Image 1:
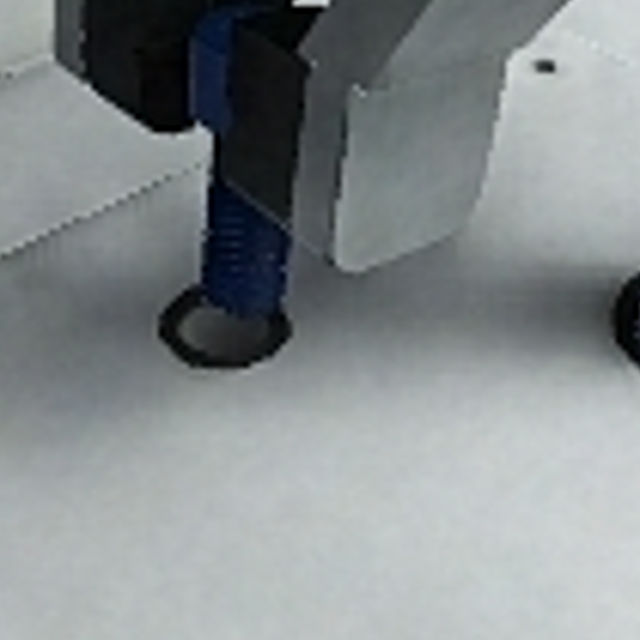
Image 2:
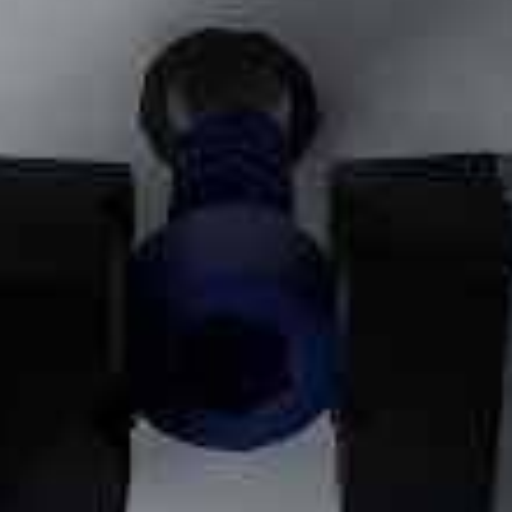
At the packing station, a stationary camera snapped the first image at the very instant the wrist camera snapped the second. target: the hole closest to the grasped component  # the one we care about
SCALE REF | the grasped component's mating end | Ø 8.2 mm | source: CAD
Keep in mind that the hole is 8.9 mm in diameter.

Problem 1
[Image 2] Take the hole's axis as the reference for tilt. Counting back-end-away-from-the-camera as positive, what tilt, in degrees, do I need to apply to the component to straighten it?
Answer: -7 degrees
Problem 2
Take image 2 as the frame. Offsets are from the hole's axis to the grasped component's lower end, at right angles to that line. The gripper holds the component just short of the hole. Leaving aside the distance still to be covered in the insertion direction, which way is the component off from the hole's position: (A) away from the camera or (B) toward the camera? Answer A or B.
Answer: A
